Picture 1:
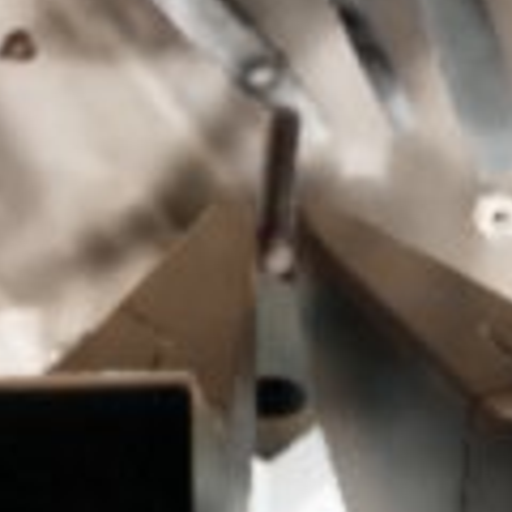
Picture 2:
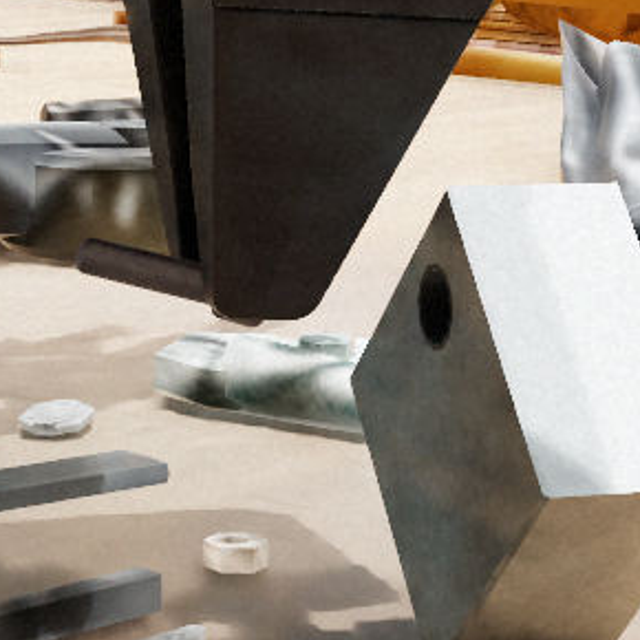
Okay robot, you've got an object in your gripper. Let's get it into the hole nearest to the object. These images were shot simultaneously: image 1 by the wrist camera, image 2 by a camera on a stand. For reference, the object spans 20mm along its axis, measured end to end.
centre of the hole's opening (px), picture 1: [269, 396]
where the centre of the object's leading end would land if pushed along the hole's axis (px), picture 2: [437, 292]
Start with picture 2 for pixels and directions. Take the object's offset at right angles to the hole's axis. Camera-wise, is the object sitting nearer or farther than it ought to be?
nearer
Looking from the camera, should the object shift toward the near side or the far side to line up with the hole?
Far side
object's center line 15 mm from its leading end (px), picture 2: [128, 266]
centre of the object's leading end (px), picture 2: [263, 298]
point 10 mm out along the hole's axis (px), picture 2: [347, 310]
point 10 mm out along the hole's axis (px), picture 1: [270, 325]
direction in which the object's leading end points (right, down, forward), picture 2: [0.91, 0.25, 0.34]
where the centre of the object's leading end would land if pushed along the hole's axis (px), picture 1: [267, 404]
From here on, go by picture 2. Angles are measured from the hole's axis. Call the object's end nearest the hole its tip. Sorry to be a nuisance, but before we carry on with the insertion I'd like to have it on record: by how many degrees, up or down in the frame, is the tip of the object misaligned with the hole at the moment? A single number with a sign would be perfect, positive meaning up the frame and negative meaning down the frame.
-15°
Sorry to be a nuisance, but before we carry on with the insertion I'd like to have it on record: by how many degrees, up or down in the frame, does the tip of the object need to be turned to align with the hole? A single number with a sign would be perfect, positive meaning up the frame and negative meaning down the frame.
+15°
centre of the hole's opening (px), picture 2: [435, 307]
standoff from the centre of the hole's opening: 0.0196 m
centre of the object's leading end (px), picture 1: [268, 259]
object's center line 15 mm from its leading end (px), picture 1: [279, 153]
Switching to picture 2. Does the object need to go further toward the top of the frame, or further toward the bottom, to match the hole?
Further toward the bottom
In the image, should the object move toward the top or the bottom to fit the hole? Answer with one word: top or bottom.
bottom
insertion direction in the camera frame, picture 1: [0.02, 0.96, 0.28]
